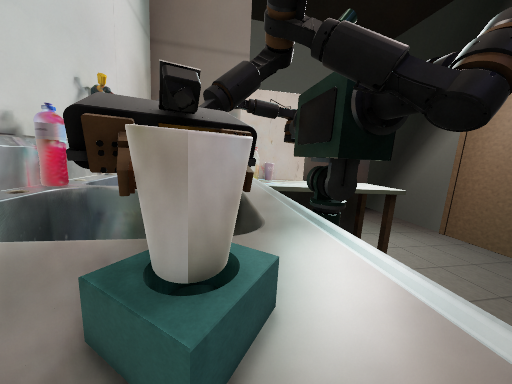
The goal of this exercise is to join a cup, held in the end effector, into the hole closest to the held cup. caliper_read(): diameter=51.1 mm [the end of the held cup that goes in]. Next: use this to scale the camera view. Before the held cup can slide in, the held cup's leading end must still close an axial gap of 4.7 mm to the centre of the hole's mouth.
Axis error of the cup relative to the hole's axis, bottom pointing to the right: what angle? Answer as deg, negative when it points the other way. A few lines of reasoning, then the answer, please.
Bottom at (191, 259)
50 mm back along its center line: (193, 179)
If it were straight, that would be at (191, 178)
The difference has a component of 1.7 px to the right
At about 1.86 px/mm, that's 1.7 / 1.86 = 0.9 mm
Its top leans asin(0.9 / 50) = 1° that way, so its bottom points to the left
Answer: -1
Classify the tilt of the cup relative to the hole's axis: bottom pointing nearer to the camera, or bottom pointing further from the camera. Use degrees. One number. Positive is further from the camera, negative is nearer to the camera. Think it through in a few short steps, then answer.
If it were straight, the cup would be seen about 62° from end-on
It's seen about 56° from end-on
Its top leans 62 - 56 = 6° nearer to the camera, so its bottom points further from the camera
Answer: 6
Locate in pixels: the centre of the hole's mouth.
(194, 265)
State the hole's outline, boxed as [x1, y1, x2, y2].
[142, 245, 239, 295]
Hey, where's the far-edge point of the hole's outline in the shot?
(194, 246)
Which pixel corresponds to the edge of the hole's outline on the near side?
(194, 295)
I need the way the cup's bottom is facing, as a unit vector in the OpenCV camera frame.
[-0.10, 0.96, 0.26]
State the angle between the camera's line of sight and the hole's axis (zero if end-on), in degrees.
61 degrees
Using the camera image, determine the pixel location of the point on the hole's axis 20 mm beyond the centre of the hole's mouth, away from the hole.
(194, 235)
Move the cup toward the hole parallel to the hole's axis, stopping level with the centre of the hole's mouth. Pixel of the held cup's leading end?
(191, 266)
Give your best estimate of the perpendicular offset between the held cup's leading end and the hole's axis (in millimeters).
1.6 mm
